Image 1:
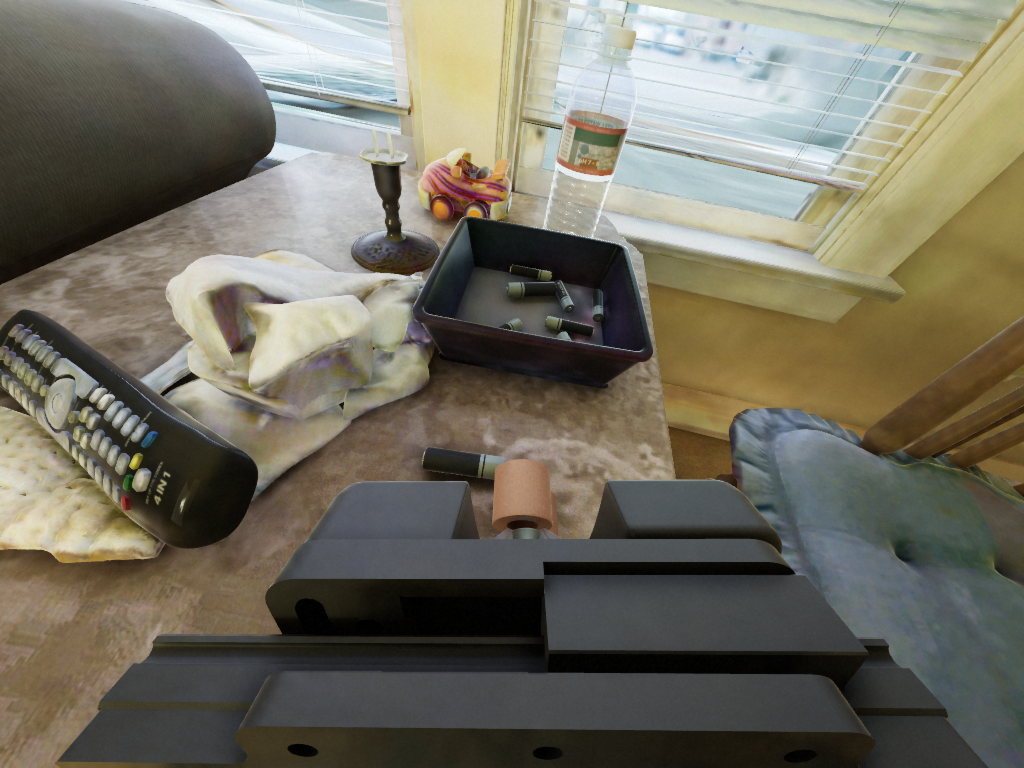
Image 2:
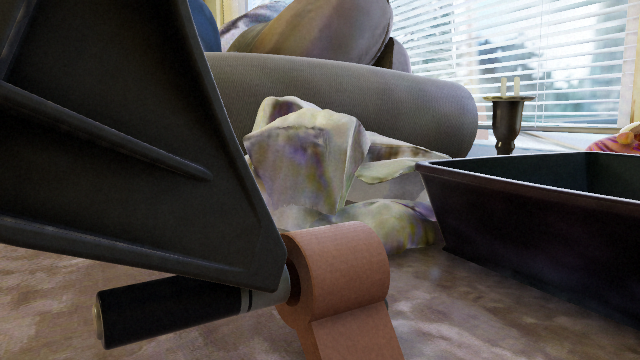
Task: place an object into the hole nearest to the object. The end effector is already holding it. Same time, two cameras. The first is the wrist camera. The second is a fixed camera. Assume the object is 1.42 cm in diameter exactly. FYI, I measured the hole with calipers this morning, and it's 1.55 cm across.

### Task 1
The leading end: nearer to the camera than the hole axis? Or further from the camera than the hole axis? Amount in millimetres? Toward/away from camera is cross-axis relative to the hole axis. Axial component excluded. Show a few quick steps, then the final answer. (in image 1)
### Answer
Image 1: leading end at (526, 529), hole at (522, 525)
Image 2: leading end at (283, 277), hole at (287, 281)
Let g be the gap along the axis, d the offset away from image 1's camera, and s the offset to the right in image 1
s ≈ 1.8 mm
In image 1 it looks 1.7 mm out along the axis: 0.95 g + 0.31 d = 1.7
In image 2 it looks -1.3 mm across the axis (down is positive): 0.96 d + 0.26 s = -1.3
Solving: g = 2.4 mm, d = -1.8 mm
Answer: Nearer, 1.8 mm
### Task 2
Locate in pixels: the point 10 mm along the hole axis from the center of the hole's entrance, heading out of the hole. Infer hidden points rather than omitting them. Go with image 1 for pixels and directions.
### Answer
(522, 547)
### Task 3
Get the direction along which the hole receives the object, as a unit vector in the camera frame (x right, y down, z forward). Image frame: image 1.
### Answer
[0.02, -0.75, 0.66]
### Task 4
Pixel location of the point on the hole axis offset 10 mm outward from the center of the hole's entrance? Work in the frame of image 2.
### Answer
(257, 288)
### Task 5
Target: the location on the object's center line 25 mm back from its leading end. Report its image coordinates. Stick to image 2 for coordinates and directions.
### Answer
(200, 297)
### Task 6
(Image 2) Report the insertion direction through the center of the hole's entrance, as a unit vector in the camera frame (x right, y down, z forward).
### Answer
[0.84, -0.08, 0.54]
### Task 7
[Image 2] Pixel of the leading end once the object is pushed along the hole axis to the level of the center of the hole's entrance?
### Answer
(290, 276)
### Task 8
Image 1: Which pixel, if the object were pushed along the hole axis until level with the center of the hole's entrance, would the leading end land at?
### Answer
(526, 524)
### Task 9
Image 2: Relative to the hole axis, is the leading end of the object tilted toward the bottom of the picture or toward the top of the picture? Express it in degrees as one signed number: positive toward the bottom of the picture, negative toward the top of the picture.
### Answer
-1
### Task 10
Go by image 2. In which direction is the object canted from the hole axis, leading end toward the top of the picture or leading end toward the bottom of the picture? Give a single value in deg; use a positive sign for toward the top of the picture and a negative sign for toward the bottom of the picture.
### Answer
1
